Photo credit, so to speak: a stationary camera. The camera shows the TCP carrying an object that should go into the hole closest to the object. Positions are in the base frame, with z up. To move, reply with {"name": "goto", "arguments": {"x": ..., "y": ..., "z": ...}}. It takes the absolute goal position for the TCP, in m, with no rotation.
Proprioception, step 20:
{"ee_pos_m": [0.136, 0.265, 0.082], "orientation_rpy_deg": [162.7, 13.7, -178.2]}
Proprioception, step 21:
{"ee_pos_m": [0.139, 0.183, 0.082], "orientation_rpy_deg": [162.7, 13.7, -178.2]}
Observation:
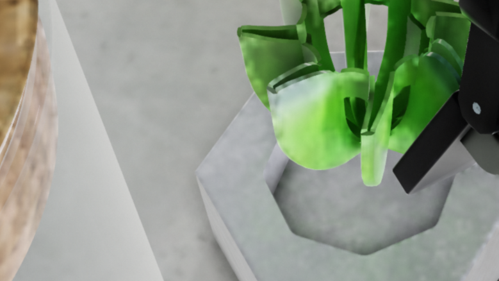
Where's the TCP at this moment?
[0.139, 0.183, 0.082]
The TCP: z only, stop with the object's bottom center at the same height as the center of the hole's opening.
{"name": "goto", "arguments": {"x": 0.139, "y": 0.183, "z": 0.066}}
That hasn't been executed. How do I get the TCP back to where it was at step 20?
{"name": "goto", "arguments": {"x": 0.136, "y": 0.265, "z": 0.082}}
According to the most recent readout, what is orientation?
[162.7, 13.7, -178.2]
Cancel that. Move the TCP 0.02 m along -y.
{"name": "goto", "arguments": {"x": 0.139, "y": 0.163, "z": 0.082}}
